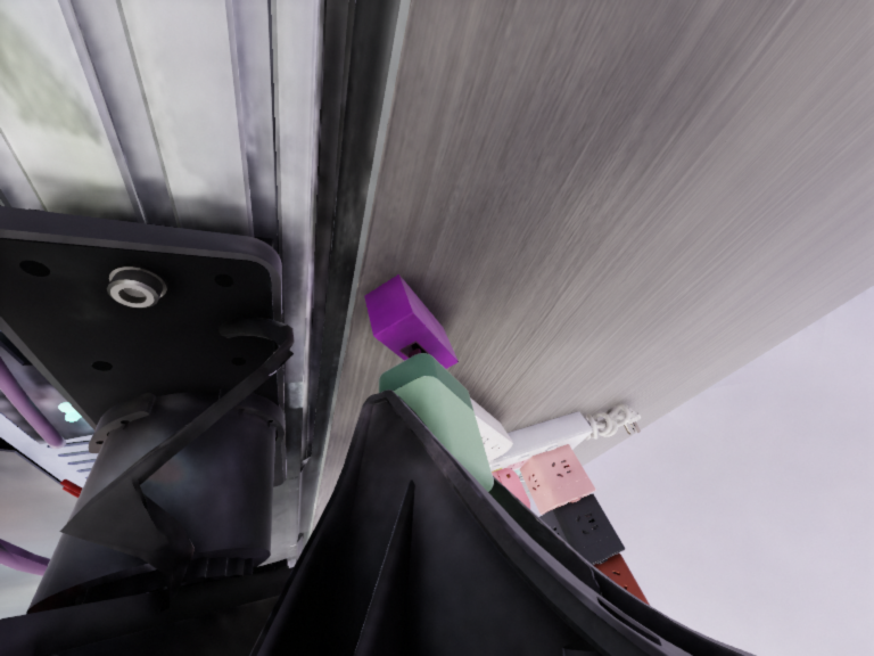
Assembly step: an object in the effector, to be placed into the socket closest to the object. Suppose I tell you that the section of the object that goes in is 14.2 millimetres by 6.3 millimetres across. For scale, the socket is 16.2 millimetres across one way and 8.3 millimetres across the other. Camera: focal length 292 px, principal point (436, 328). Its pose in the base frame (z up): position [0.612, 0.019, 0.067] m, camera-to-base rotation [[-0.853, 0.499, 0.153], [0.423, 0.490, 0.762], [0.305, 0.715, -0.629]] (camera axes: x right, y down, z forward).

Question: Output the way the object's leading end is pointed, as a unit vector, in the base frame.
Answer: [-0.08, 0.17, -0.98]
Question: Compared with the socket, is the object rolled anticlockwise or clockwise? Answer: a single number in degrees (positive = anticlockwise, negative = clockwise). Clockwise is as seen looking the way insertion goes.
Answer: 4
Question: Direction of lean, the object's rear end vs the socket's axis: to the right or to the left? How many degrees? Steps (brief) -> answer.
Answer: Leading end at (421, 357)
30 mm back along its center line: (430, 410)
If it were straight, that would be at (440, 412)
The difference has a component of 9.3 px to the left
At about 2.37 px/mm, that's 9.3 / 2.37 = 3.9 mm
Its rear end leans asin(3.9 / 30) = 7° that way, so its leading end points to the right
Answer: 7 degrees left
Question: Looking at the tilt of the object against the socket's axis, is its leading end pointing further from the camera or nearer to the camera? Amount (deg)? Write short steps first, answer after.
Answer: If it were straight, the object would be seen about 55° from end-on
It's seen about 48° from end-on
Its rear end leans 55 - 48 = 7° nearer to the camera, so its leading end points further from the camera
Answer: 7 degrees further
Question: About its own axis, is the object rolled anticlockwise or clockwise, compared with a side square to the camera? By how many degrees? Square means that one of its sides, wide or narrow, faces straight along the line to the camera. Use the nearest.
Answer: 28 degrees anticlockwise
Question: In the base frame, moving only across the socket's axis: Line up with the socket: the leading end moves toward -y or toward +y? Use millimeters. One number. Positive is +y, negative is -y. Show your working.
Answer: Move to the right ≈ -1.6 mm, along [-0.95, 0.31, 0.00]
Move further from the camera ≈ 0.0 mm, along [0.31, 0.95, 0.00]
y: -1.6 × 0.31 + 0.0 × 0.95 = -0.5 mm
Answer: -0.5
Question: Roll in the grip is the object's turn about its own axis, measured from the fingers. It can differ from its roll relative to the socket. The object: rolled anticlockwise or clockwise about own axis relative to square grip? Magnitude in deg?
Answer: 1 degree anticlockwise
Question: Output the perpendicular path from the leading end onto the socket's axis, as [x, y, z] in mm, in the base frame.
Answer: [1.5, -0.5, 0.0]
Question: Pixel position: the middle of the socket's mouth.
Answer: (416, 353)
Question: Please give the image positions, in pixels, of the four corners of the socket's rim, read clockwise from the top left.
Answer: (401, 350), (416, 342), (430, 356), (417, 364)
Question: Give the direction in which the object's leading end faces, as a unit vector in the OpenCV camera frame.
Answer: [-0.16, -0.66, 0.74]
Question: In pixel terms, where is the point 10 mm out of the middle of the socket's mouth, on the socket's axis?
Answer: (422, 369)
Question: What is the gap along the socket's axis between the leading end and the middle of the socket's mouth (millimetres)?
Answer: 3.3
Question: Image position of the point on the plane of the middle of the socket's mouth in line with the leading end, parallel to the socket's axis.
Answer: (419, 352)
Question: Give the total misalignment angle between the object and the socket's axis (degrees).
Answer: 11
